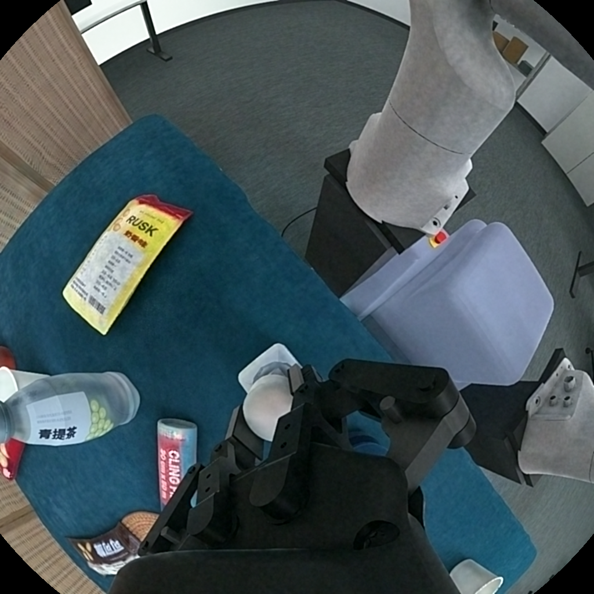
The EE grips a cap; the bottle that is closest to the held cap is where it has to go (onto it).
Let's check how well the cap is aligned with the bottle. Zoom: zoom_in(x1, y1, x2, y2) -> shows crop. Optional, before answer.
zoom_in(200, 330, 330, 460)
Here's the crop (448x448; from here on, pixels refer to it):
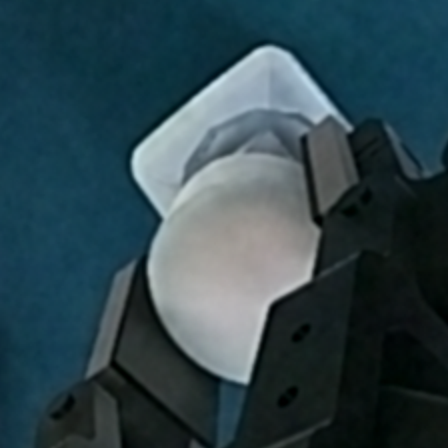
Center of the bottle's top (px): (268, 197)
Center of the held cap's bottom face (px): (263, 252)
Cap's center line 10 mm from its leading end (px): (256, 274)
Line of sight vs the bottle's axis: 7 deg

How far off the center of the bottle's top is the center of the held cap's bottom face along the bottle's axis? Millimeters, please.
Can't tell exactly when looking along the axis: roughly 0 to 10 mm. A side view would settle it.
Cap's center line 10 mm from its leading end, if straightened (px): (262, 263)
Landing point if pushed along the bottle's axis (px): (263, 246)

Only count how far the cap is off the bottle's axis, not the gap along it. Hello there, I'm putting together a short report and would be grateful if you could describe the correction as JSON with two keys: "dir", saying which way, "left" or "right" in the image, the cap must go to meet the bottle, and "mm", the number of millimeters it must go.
{"dir": "right", "mm": 1}

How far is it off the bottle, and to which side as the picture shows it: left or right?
1 mm to the left

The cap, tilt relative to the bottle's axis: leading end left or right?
Right

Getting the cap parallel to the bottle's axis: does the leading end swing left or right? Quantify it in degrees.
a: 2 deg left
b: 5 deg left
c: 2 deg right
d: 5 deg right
b

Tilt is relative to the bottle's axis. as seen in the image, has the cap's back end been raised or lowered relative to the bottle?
it's been lowered.

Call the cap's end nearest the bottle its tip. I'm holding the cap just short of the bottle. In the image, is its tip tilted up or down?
Up

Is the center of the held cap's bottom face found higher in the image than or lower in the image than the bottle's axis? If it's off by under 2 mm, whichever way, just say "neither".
Lower

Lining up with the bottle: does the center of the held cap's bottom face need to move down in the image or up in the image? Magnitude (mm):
Up, 9 mm
